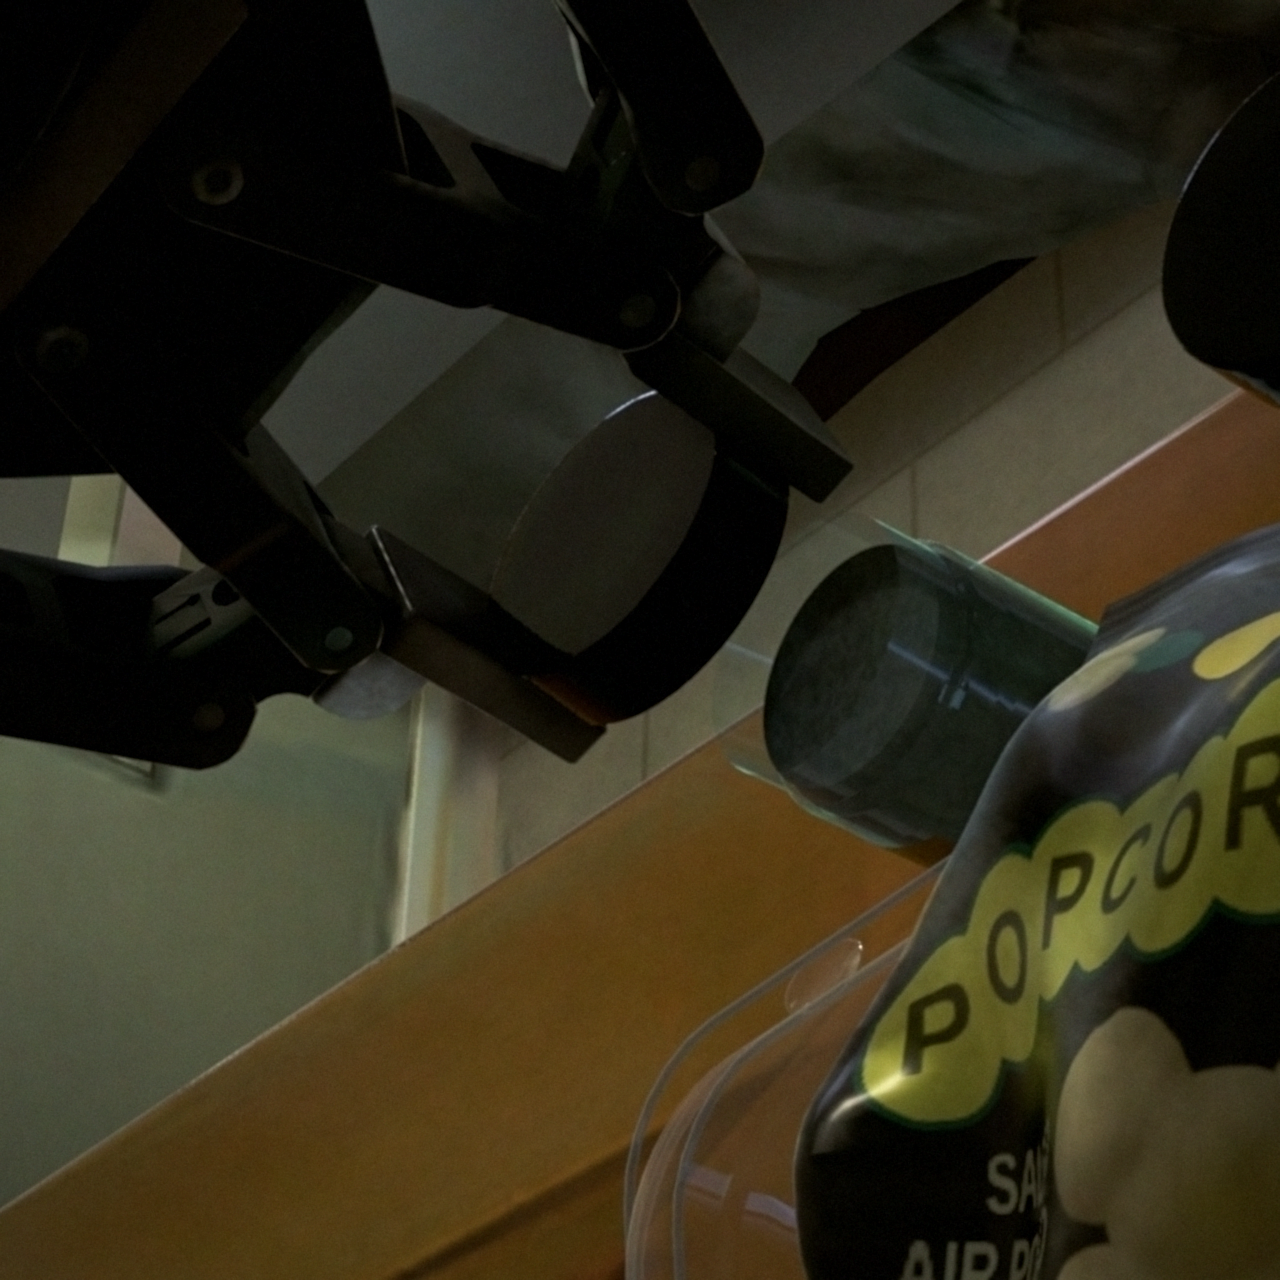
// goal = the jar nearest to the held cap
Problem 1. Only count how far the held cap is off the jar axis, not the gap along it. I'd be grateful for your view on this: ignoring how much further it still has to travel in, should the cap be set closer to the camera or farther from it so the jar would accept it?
farther
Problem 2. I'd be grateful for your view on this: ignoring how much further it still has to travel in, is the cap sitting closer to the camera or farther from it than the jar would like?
closer
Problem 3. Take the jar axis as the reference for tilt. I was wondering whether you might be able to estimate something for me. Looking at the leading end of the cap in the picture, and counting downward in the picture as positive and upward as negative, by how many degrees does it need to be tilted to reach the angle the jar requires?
-8°
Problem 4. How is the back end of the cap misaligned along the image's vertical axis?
Tilted up
